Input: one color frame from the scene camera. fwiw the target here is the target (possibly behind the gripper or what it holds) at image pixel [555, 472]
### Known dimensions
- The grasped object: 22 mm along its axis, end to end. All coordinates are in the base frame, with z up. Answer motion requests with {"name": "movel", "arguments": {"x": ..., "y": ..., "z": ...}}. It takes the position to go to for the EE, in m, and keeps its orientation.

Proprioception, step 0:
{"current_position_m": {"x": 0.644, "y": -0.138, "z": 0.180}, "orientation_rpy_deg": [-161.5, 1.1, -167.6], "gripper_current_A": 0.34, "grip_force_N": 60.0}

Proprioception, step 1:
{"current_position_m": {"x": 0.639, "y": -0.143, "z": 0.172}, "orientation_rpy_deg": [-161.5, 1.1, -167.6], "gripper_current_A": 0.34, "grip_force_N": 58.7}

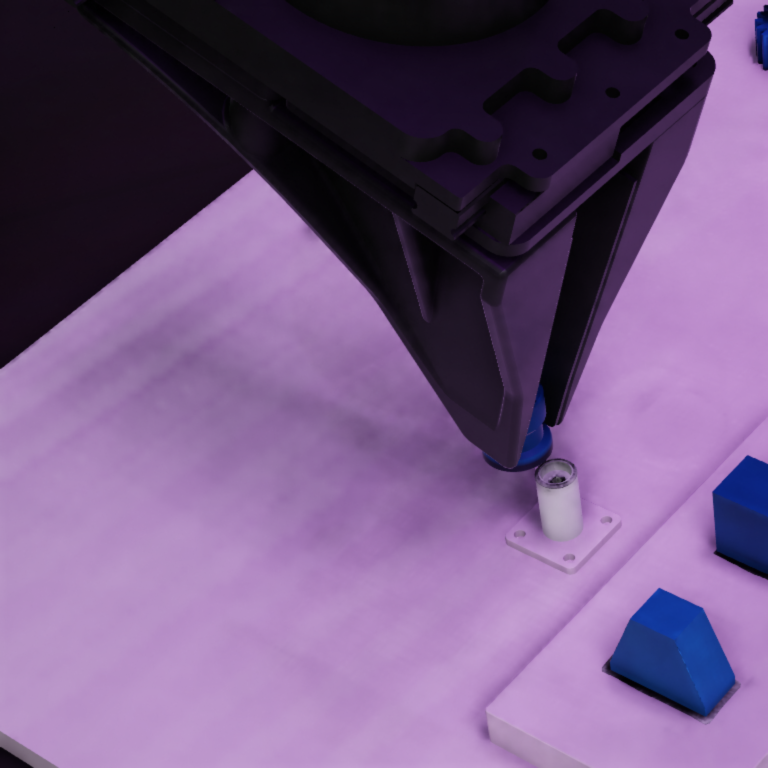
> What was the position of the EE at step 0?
{"x": 0.644, "y": -0.138, "z": 0.180}
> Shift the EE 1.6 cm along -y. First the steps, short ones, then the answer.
Now at {"x": 0.639, "y": -0.143, "z": 0.172}
Move by {"x": 0.000, "y": -0.016, "z": 0.000}
x: 0.639 + 0.000 = 0.639
y: -0.143 - 0.016 = -0.159
z: 0.172 + 0.000 = 0.172
Final answer: {"name": "movel", "arguments": {"x": 0.639, "y": -0.159, "z": 0.172}}
